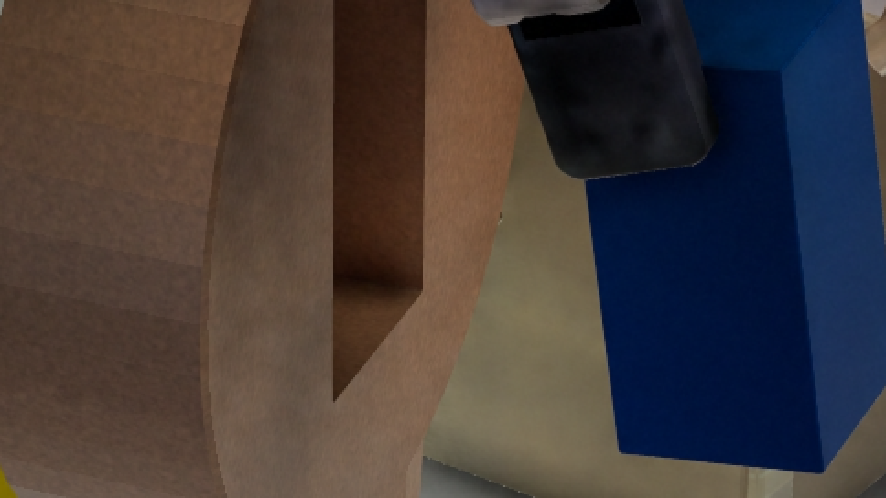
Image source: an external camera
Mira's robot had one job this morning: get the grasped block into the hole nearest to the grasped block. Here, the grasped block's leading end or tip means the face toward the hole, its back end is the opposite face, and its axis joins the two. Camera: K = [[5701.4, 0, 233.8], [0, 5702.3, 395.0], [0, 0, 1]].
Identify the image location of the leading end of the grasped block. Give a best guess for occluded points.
(634, 208)

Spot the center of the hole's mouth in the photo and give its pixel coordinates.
(379, 146)

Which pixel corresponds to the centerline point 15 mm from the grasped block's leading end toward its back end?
(740, 217)

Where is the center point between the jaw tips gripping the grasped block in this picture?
(688, 101)

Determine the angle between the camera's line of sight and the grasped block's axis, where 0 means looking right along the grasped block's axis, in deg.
67 degrees

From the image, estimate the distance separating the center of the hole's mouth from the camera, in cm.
77.0 cm

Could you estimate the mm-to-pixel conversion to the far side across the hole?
2.4

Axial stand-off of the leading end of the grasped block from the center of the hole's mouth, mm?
37.1 mm

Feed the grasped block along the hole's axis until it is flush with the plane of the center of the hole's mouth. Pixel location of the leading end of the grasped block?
(374, 157)

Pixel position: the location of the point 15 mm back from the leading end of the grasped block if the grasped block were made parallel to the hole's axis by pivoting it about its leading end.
(742, 229)

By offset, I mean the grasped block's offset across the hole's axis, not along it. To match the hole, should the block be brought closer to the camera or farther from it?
Farther

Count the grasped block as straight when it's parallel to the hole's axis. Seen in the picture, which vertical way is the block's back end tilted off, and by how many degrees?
Up, 6°

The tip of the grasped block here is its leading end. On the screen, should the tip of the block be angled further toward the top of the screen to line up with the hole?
Yes

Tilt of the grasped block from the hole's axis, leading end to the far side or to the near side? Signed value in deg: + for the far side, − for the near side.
+6

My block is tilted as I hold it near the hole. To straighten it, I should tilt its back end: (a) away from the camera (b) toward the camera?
a
